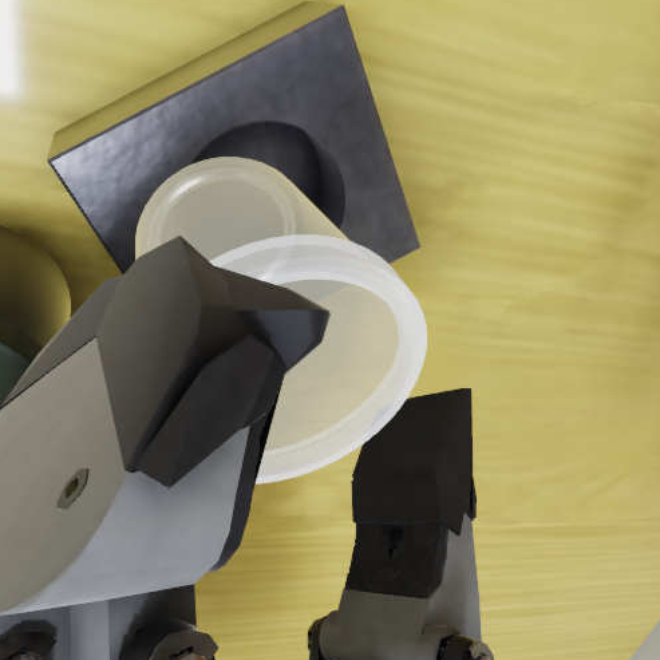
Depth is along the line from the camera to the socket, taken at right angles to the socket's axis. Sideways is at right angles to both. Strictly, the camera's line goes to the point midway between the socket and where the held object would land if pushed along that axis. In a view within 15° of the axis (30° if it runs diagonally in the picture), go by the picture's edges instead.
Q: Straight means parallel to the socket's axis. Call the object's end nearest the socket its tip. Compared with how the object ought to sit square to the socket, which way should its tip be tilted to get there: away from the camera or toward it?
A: Away from the camera
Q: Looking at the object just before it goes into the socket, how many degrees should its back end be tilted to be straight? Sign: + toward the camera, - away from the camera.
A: +10°
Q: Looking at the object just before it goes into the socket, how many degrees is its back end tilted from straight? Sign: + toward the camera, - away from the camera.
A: -10°
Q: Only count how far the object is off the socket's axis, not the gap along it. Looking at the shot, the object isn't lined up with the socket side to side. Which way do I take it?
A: Right
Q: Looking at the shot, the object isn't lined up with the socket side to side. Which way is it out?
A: Left
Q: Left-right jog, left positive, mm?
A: -13 mm
